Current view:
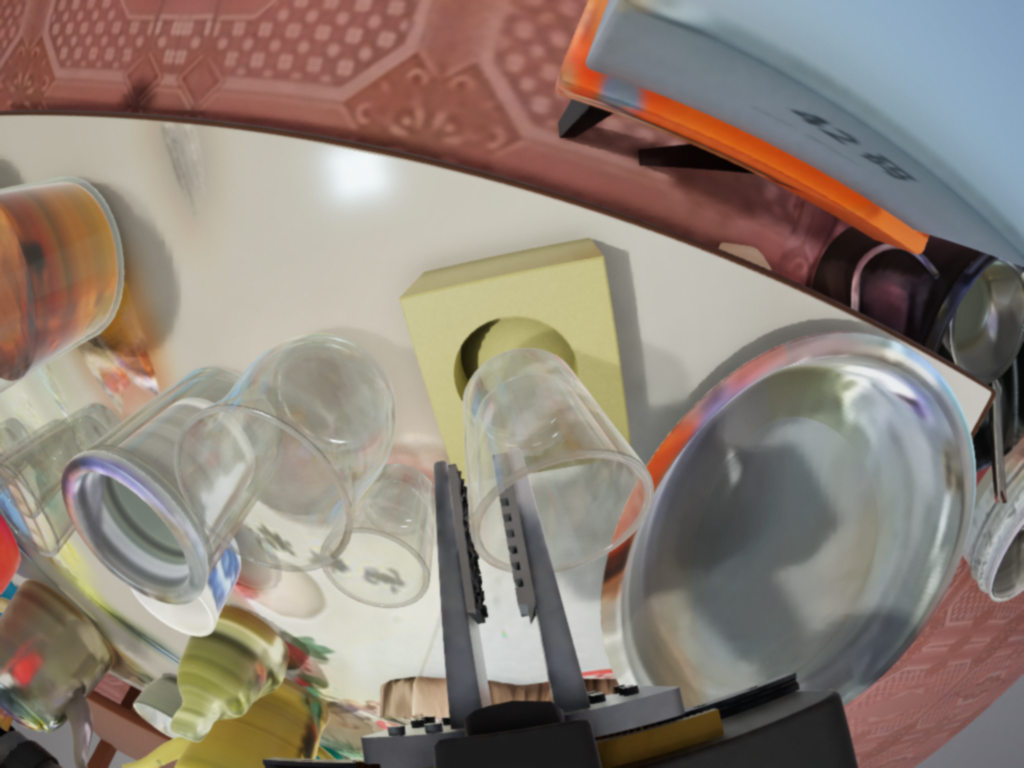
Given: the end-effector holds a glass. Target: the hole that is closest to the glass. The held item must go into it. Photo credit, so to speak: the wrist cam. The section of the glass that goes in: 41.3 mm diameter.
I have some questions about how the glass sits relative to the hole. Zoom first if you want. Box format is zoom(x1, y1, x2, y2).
zoom(360, 230, 720, 590)
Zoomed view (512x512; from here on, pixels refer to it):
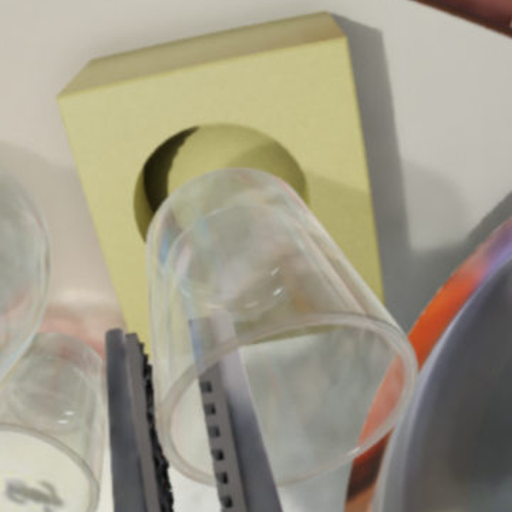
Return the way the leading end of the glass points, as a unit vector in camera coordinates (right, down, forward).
[-0.21, -0.58, 0.79]
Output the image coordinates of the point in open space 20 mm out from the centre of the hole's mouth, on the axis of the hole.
[218, 245]
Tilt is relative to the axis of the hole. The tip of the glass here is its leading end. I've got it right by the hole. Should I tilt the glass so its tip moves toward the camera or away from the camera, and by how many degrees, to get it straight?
Tip away from the camera, 11°
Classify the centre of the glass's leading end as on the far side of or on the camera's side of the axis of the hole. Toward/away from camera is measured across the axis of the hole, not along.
Far side
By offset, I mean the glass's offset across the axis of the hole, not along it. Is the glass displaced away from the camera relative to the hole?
Yes
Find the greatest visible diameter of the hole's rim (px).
177 px
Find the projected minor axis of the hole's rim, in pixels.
161 px
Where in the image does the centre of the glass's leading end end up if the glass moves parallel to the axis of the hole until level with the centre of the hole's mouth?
[226, 221]
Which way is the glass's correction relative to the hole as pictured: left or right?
Left
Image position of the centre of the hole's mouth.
[221, 207]
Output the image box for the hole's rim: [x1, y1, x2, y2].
[133, 123, 310, 284]
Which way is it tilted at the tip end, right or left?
left
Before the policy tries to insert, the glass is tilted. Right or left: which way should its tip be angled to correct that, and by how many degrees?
Right, 15 degrees
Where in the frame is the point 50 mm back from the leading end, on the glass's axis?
[286, 397]
